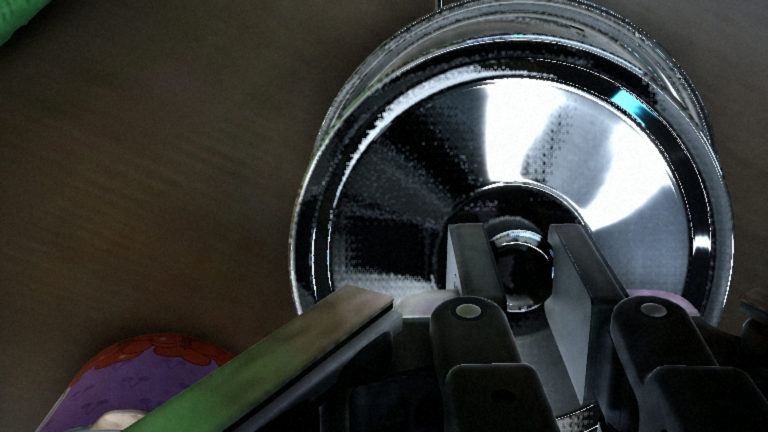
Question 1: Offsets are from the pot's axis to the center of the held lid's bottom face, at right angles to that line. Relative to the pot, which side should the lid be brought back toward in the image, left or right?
Right

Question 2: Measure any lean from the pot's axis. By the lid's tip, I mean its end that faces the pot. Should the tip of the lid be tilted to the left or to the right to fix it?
The tip should be tilted to the left.

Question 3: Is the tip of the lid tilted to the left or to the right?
The tip is tilted to the right.

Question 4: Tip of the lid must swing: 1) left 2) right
1

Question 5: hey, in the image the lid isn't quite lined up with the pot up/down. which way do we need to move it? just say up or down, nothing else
up

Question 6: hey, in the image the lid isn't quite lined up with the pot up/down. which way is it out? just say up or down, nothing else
down

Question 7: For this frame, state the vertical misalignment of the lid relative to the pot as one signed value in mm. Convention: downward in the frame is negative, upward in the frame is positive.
-7.9 mm

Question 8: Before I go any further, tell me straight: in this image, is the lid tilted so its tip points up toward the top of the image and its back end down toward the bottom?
No
